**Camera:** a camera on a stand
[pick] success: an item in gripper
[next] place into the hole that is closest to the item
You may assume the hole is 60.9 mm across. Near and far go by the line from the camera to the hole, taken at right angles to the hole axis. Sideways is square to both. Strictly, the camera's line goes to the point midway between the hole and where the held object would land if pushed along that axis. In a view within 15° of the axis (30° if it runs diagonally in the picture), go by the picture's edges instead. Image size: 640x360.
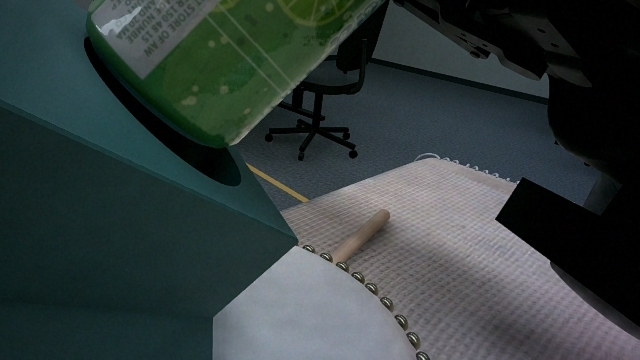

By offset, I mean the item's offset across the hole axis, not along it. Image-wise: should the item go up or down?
Down

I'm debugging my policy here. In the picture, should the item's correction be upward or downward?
Downward
